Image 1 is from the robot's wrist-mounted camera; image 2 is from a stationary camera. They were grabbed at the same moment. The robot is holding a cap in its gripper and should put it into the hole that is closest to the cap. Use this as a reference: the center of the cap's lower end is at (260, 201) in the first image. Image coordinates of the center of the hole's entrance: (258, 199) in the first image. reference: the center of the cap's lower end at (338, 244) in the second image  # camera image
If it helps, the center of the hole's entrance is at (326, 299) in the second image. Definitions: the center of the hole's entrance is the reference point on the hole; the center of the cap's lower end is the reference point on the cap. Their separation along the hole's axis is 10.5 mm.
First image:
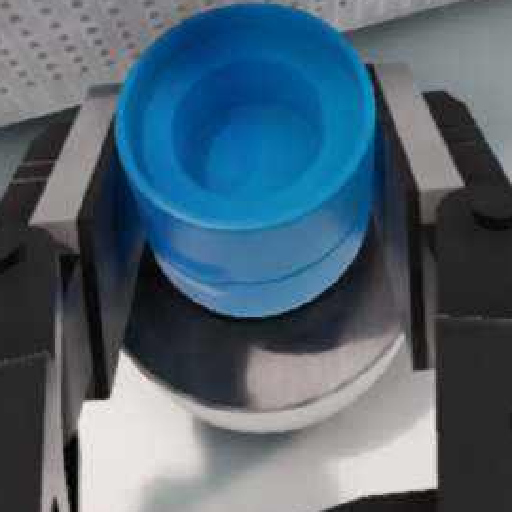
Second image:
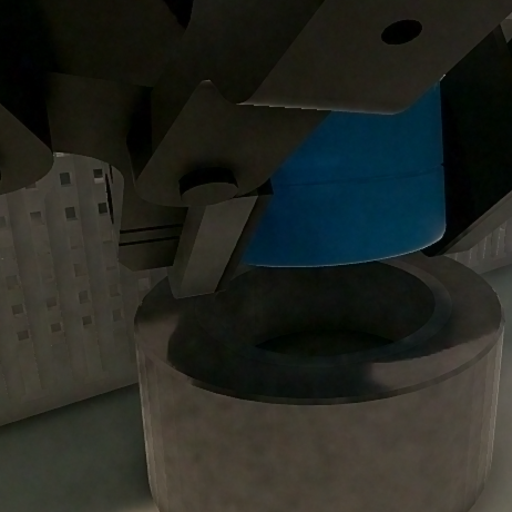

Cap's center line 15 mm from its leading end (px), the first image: (251, 143)
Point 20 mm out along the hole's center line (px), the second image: (327, 177)
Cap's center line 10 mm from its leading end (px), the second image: (332, 178)
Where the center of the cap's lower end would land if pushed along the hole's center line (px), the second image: (338, 307)
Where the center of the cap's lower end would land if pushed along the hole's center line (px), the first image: (263, 222)

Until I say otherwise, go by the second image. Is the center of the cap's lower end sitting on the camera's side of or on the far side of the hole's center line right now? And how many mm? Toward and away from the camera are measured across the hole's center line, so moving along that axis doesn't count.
3.0 mm to the camera's side

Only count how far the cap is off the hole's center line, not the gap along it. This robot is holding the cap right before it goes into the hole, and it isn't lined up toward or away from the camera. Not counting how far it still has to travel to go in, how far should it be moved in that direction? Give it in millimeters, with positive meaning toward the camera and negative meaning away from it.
-3.0 mm

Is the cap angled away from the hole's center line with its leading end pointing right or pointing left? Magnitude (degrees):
5.4° right

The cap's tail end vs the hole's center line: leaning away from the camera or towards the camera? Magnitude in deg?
11.4° away

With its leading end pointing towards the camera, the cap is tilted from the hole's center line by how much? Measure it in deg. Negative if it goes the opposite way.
11.4

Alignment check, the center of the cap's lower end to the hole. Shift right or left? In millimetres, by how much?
1.8 mm left

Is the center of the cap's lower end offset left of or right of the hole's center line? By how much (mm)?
1.8 mm right
